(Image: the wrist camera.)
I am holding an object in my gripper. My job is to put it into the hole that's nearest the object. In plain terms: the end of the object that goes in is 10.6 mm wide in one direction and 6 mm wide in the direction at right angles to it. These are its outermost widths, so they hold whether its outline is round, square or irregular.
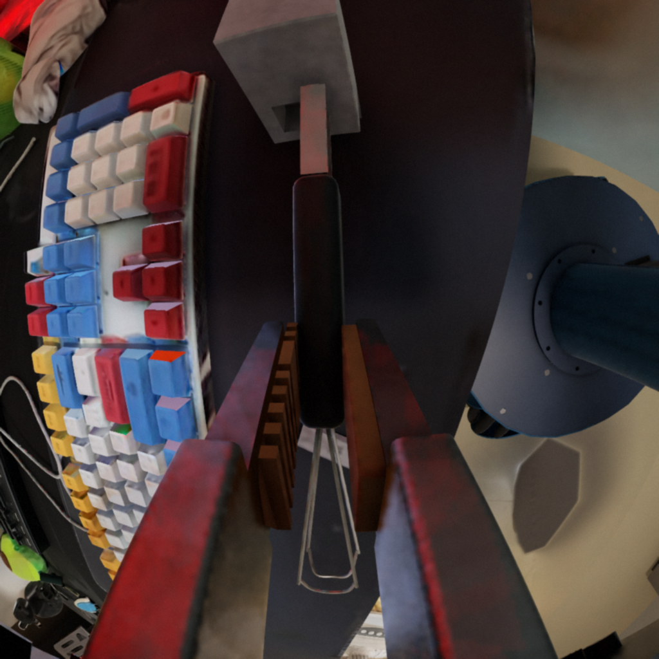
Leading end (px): [315, 95]
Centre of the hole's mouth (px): [291, 117]
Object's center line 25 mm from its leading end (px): [317, 177]
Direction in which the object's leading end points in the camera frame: [-0.03, -1.00, -0.03]
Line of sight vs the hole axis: 48°
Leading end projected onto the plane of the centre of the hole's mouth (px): [315, 79]
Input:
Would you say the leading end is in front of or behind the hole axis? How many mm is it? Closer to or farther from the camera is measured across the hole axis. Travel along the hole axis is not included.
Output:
17 mm in front
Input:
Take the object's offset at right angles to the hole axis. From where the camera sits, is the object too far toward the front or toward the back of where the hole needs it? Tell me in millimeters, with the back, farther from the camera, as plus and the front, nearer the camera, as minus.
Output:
-17 mm
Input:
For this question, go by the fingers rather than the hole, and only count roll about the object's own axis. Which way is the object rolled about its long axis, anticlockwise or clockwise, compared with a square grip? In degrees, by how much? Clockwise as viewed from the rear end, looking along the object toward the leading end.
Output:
7° anticlockwise
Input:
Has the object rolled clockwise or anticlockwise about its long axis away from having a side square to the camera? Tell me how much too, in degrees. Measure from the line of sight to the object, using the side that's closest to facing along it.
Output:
8° anticlockwise
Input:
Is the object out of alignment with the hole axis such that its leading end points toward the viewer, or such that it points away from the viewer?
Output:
Toward
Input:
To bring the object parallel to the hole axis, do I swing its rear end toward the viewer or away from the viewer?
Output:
Toward
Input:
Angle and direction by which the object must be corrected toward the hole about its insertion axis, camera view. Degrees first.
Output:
4° counterclockwise
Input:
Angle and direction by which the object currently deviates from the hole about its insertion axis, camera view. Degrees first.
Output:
4° clockwise
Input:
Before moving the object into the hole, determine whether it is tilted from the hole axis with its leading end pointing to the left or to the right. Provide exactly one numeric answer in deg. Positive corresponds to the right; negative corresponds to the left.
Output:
-1
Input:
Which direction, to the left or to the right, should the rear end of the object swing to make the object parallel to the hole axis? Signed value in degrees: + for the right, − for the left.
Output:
-1
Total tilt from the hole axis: 6°
